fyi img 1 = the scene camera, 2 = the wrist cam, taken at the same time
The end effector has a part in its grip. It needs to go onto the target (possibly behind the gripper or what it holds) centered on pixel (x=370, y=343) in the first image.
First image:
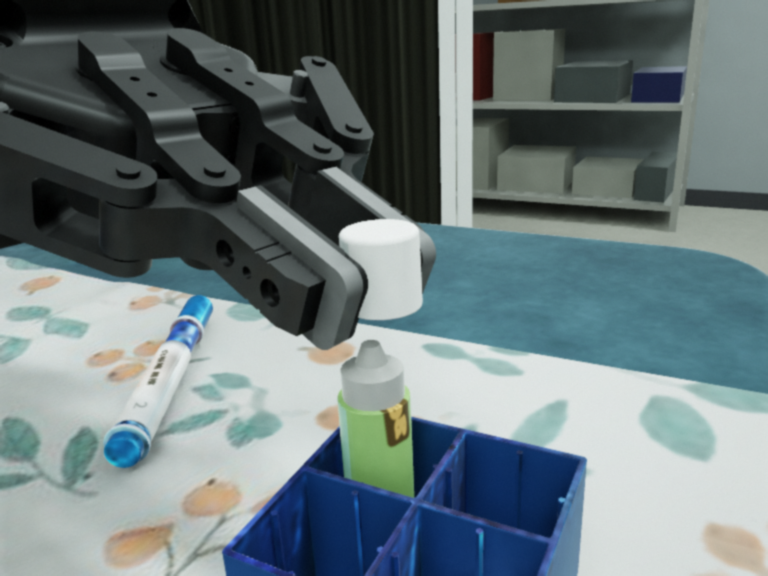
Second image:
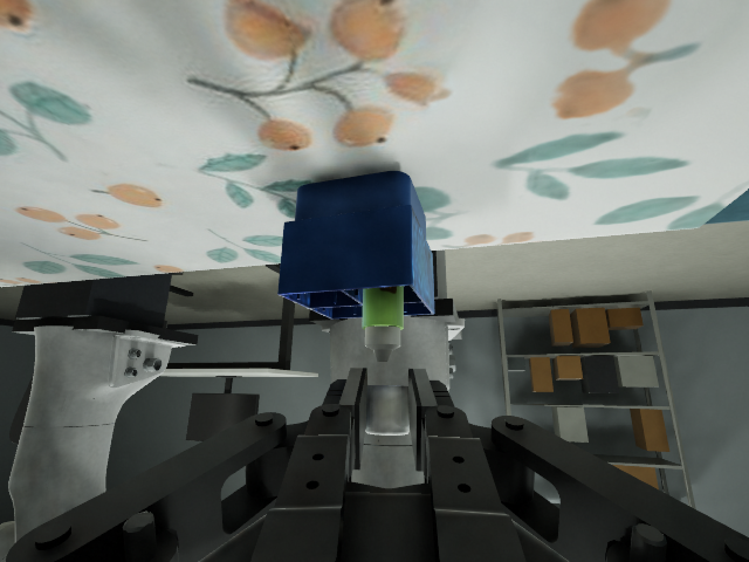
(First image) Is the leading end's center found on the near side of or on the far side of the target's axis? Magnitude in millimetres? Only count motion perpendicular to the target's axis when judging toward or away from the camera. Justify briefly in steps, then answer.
The first image: leading end at (383, 305), target at (370, 343)
The second image: leading end at (387, 386), target at (382, 361)
Let g be the gap along the axis, d the offset away from the first image's camera, and s the offset to the right in the first image
s ≈ 3.6 mm
In the first image it looks 8.6 mm out along the axis: 0.9 g + 0.44 d - 0.01 s = 8.6
In the second image it looks 2.1 mm across the axis (right is positive): 0.71 d + 0.7 s = 2.1
Solving: g = 9.9 mm, d = -0.6 mm
So: Near side, 0.6 mm
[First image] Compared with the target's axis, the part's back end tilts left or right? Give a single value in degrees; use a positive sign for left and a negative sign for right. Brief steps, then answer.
Leading end at (383, 305)
10 mm back along its center line: (381, 264)
If it were straight, that would be at (381, 264)
The difference has a component of 0.8 px left
At about 4.44 px/mm, that's 0.8 / 4.44 = 0.2 mm
Its back end leans asin(0.2 / 10) = 1° that way, so its leading end points right
So: 1
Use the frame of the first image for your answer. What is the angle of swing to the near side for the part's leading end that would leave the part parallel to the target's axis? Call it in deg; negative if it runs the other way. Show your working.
If it were straight, the part would be seen about 67° from end-on
It's seen about 68° from end-on
Its back end leans 68 - 67 = 1° to the far side, so its leading end points to the near side
So: -1
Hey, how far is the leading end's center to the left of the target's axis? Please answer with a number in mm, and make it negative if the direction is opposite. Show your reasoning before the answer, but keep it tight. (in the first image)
Leading end at (383, 305), target at (370, 343)
Gap along the axis ≈ 9.9 mm
Pushed straight on, it lands at (385, 344)
Its miss has a component of 15.2 px right
Scale that way ≈ 4.23 px/mm
Offset = 15.2 / 4.23 = 3.6 mm
So: -3.6
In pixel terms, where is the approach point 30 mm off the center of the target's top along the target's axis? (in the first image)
(363, 221)
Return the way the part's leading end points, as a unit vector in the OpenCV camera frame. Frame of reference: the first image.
[0.06, 0.93, 0.35]
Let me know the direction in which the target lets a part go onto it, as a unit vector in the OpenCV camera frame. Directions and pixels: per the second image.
[0.01, -0.96, 0.28]
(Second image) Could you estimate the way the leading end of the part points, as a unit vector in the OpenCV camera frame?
[0.01, -0.95, 0.30]
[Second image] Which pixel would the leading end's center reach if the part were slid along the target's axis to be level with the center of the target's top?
(387, 361)
